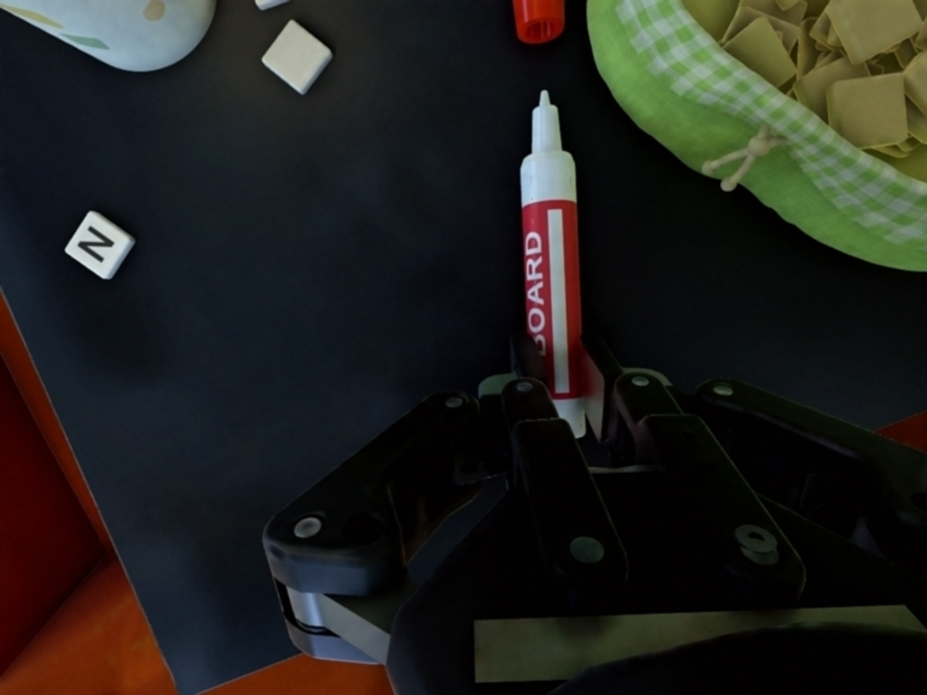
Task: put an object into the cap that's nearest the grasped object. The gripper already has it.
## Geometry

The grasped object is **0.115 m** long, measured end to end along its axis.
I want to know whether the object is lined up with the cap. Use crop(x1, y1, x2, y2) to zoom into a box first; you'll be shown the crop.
crop(410, 0, 650, 240)
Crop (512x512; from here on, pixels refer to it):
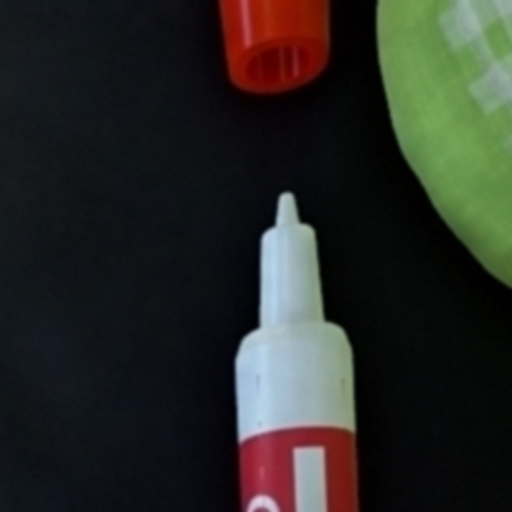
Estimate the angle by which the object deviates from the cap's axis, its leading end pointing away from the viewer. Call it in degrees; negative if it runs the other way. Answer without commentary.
2
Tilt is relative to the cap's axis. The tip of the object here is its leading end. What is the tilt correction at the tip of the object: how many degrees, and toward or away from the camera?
2° toward the camera
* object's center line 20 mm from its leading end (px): (291, 324)
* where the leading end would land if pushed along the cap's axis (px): (274, 34)
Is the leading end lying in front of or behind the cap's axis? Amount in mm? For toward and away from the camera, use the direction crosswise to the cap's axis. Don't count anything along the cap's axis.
8.7 mm in front
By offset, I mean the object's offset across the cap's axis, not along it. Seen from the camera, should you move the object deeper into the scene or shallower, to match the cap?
Deeper
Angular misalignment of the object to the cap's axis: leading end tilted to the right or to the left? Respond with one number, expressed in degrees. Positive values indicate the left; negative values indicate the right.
-2
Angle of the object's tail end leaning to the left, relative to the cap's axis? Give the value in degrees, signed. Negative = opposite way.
2
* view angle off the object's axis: 65 degrees
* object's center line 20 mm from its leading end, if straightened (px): (295, 325)
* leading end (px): (286, 194)
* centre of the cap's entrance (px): (278, 66)
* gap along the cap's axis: 24.2 mm
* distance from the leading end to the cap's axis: 8.7 mm
